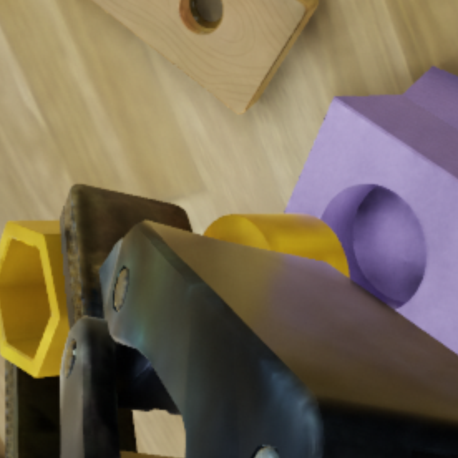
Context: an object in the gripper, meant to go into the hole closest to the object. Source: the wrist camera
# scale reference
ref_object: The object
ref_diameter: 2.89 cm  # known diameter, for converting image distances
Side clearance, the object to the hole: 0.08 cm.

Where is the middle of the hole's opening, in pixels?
x=369, y=249
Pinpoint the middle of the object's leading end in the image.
x=304, y=279
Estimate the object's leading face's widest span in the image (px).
132 px
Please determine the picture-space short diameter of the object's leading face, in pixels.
89 px
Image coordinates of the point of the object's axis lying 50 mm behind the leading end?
x=101, y=293
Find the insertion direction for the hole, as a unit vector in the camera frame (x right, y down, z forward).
[0.67, -0.13, 0.73]
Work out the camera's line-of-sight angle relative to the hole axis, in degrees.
35°
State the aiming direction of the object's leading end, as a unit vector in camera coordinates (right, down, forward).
[0.79, -0.03, 0.62]
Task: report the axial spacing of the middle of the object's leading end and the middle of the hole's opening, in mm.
22.6 mm
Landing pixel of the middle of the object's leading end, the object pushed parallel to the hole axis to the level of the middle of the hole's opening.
x=364, y=264
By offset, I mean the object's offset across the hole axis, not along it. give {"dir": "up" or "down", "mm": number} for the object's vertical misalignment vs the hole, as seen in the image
{"dir": "down", "mm": 3.3}
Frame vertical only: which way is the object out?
Toward the bottom
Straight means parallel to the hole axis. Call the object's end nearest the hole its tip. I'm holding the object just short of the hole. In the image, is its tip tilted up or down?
Down
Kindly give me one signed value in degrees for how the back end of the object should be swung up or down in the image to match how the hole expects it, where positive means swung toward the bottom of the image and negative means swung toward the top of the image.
+7°
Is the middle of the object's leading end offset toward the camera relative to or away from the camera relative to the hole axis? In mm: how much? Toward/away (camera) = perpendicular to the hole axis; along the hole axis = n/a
away, 2.4 mm
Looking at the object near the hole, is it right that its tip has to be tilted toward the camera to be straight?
No
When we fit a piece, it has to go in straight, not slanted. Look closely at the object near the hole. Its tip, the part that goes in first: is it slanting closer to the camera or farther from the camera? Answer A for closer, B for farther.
A
